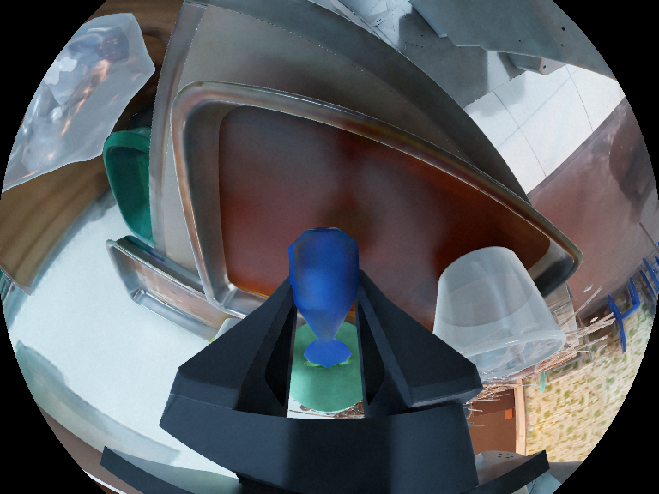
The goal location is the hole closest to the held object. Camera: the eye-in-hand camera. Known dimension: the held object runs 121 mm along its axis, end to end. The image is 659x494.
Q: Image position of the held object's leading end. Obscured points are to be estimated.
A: [328, 365]
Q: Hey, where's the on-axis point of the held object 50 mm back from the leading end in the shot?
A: [326, 333]
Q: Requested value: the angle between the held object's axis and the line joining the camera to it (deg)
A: 22 degrees
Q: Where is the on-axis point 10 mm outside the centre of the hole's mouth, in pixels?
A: [327, 359]
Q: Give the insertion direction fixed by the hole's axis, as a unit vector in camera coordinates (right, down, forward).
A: [0.02, 0.68, 0.73]
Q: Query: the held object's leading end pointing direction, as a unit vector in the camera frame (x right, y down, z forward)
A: [0.01, 0.79, 0.62]
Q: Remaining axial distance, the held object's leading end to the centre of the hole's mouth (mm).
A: Unclear from nearly end-on: probably 4 to 24 mm. A side view would settle it.
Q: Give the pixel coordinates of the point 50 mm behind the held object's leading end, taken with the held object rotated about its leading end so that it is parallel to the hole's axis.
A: [326, 345]
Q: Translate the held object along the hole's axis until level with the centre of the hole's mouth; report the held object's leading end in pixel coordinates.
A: [328, 367]
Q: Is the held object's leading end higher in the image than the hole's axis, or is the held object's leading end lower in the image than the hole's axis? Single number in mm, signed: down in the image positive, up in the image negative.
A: 3.7
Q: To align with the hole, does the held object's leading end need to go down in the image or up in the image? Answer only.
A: up
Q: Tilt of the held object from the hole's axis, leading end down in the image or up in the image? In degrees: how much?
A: down, 9 degrees
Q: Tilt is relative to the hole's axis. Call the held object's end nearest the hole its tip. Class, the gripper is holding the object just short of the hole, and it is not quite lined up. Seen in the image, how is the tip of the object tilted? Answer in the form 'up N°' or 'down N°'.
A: down 9°
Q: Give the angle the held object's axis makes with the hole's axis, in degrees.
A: 9 degrees
